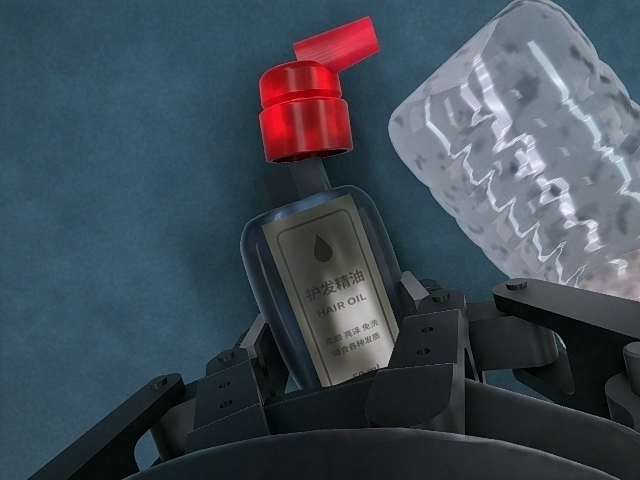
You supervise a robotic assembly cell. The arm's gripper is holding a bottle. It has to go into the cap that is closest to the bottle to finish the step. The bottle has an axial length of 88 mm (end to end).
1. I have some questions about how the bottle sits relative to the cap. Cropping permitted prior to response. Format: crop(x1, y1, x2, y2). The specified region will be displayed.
crop(80, 120, 410, 450)
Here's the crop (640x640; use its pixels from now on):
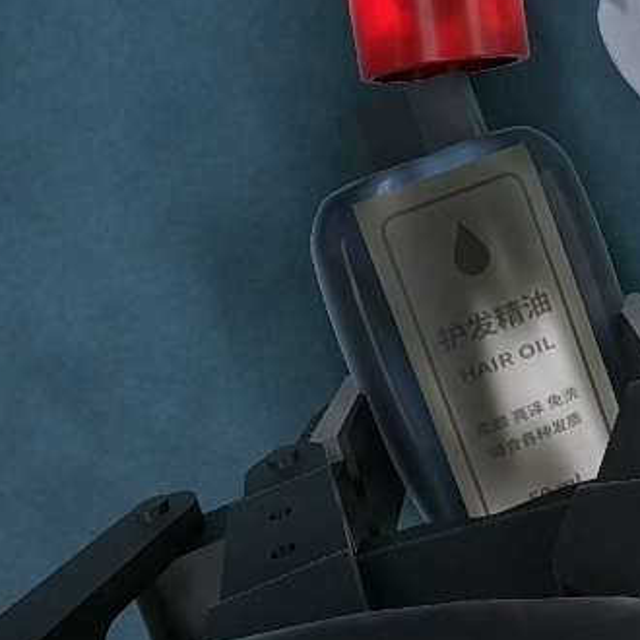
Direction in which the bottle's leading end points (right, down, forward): [-0.34, -0.93, -0.11]
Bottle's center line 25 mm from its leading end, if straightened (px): (420, 227)
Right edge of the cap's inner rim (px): (519, 59)
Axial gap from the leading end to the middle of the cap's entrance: 3 mm
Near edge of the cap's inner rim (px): (447, 61)
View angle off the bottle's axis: 85°
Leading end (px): (400, 94)

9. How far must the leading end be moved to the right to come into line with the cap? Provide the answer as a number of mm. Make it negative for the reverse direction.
9

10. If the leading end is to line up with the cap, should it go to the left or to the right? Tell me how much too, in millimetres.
9 mm right
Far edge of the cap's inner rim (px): (444, 77)
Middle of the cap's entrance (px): (446, 70)
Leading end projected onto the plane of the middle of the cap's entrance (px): (397, 76)
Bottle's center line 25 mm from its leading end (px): (446, 220)

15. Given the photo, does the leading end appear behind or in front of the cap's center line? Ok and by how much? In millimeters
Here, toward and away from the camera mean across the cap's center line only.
Can't tell exactly from this view: probably between 3 mm in front and 12 mm behind. I'd look again from closer, or from another side.
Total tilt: 11°
